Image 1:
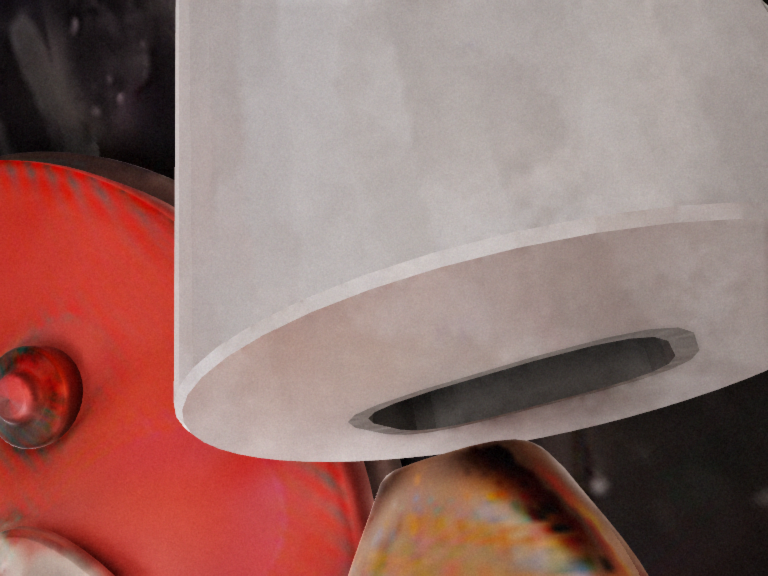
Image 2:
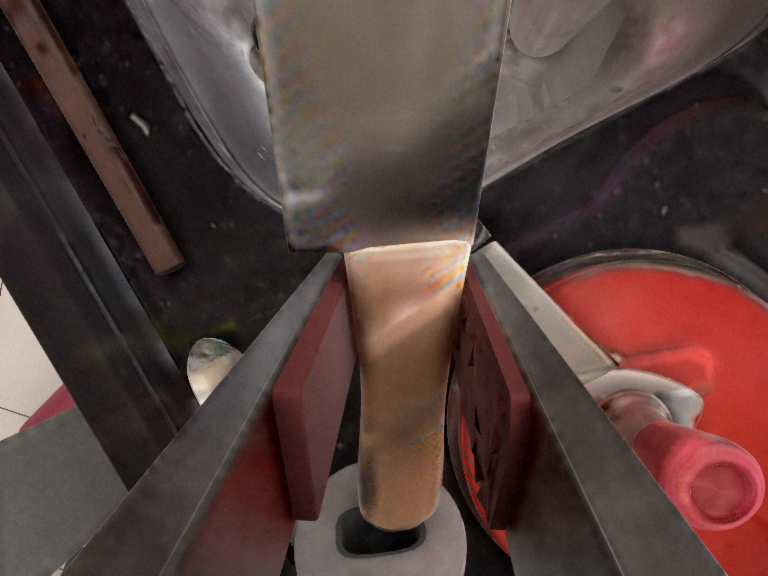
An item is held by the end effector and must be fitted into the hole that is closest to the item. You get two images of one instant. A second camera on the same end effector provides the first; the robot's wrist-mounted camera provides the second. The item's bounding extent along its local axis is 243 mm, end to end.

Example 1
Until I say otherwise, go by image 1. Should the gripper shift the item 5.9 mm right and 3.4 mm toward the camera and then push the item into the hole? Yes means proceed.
No. Swing the item's tail end 2° right and 14° away from the camera, pivoting on its leading end. Then make that move, and push it straight in.
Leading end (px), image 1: [469, 467]
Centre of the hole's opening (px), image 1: [515, 391]
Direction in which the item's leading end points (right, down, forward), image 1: [-0.05, -0.78, 0.62]
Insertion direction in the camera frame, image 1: [-0.14, -0.89, 0.42]
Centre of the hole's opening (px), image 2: [380, 528]
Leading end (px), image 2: [398, 511]
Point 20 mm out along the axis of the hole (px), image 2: [379, 489]
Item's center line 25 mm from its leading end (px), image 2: [398, 479]
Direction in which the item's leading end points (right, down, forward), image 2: [0.02, 0.79, 0.61]
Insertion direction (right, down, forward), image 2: [0.01, 0.92, 0.39]
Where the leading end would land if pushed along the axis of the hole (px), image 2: [397, 521]
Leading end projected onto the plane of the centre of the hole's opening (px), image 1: [458, 410]
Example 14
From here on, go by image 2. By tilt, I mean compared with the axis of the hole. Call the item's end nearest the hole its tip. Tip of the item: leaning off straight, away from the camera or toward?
Away
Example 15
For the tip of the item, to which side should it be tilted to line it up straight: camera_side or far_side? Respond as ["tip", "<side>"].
["tip", "camera_side"]
